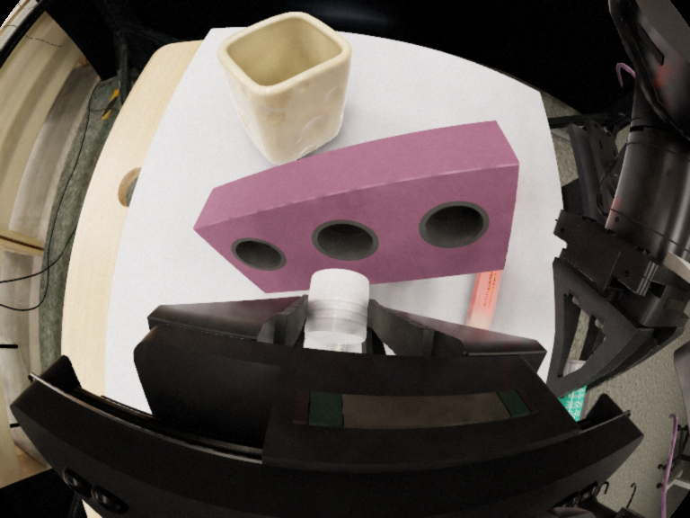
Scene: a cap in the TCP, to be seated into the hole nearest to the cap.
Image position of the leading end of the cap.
[340, 281]
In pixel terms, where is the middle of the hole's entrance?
[345, 242]
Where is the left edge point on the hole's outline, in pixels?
[317, 238]
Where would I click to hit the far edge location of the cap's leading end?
[339, 291]
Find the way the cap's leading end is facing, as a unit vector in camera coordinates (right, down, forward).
[0.08, -0.88, 0.46]
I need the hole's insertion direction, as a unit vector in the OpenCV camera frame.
[0.09, -0.83, 0.55]
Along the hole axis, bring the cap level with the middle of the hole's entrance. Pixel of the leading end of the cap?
[344, 243]
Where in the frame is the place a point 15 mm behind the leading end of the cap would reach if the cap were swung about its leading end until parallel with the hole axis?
[336, 313]
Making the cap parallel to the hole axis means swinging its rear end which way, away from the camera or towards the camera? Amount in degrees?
6 degrees towards
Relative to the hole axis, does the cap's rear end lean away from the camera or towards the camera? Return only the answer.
Away
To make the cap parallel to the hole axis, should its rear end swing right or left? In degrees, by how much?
1 degree left
